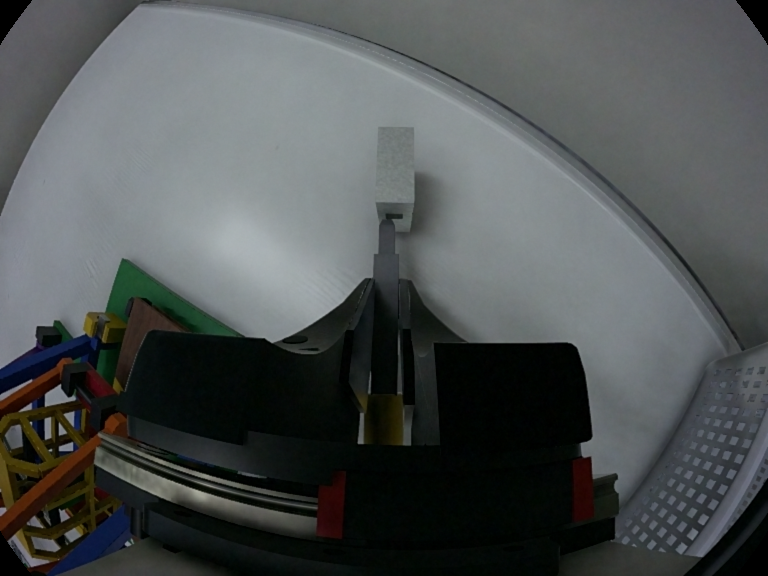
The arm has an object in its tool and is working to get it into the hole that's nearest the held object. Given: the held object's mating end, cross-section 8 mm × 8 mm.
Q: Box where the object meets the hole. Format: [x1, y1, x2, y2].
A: [340, 180, 440, 280]
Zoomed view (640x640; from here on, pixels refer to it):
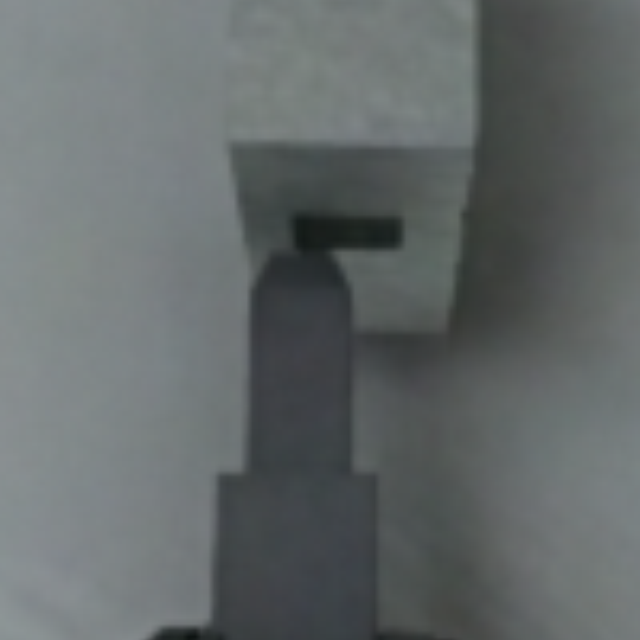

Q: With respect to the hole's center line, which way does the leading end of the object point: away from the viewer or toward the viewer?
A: Away

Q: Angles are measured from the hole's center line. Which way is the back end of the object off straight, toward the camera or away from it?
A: Toward the camera, by 8.8°.

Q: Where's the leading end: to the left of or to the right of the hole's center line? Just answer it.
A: Left

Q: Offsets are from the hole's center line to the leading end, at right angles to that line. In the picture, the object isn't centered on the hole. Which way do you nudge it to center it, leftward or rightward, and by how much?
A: Rightward, 3.4 mm

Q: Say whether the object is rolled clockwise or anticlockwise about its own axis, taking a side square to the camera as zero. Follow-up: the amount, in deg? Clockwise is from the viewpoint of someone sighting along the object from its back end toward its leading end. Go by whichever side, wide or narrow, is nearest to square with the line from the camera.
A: Hard to tell from this view: probably between 4.0° clockwise and 27.0° anticlockwise. A closer look or another angle would help.

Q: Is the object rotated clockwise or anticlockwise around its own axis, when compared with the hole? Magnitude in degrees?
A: Can't tell exactly from this view: somewhere between 24.0° clockwise and 6.0° anticlockwise. A closer look or another angle would help.

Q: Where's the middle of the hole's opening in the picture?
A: (346, 233)

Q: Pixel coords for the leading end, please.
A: (303, 264)

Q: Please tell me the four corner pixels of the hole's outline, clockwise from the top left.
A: (289, 214), (403, 216), (401, 251), (293, 248)

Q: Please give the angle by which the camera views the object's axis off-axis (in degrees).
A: 63.9

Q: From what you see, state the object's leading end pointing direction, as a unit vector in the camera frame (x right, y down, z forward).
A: [0.02, -0.97, 0.24]

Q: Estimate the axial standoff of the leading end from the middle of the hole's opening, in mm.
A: 1.8

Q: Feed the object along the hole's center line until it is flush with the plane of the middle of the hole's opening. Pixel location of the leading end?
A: (304, 243)

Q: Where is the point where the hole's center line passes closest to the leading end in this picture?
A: (346, 254)
